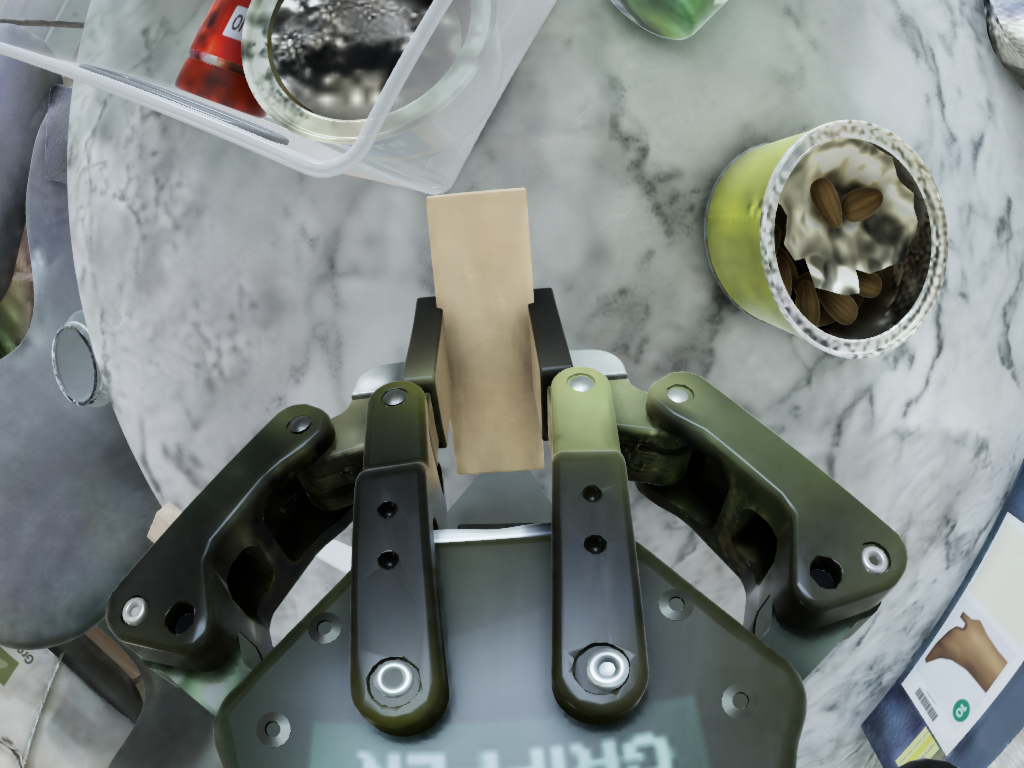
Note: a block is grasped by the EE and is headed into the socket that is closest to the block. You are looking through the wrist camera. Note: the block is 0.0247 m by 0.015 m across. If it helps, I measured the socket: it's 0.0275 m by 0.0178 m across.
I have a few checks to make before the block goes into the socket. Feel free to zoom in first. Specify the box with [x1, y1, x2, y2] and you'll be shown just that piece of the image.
[240, 50, 800, 610]
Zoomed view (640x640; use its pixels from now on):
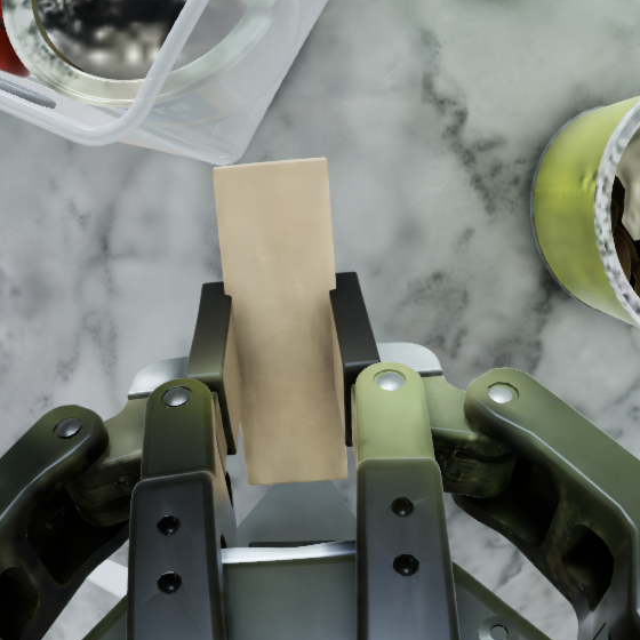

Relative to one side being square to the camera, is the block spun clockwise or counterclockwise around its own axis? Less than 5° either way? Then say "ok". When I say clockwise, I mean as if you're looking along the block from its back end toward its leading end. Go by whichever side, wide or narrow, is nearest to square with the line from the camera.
ok

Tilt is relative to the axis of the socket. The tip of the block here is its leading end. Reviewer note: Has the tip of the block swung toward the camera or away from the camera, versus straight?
The tip has swung 2.8° away from the camera.

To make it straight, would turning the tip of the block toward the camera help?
Yes

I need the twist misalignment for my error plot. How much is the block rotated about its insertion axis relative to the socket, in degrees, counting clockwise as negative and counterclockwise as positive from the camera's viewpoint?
2.6°

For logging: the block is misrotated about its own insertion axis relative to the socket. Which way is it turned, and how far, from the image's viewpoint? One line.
counterclockwise 2.6 degrees
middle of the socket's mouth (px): (294, 558)
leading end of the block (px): (298, 469)
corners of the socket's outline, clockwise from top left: (249, 542), (344, 539), (345, 574), (240, 576)
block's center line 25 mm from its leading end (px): (289, 377)
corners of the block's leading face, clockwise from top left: (252, 459), (344, 453), (348, 480), (248, 486)
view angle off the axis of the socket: 57.0°
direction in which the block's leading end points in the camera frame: [0.07, 0.94, 0.33]
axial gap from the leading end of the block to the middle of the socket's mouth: 27.0 mm
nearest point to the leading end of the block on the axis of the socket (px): (287, 469)
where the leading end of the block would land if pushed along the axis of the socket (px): (304, 557)
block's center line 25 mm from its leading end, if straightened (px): (291, 375)
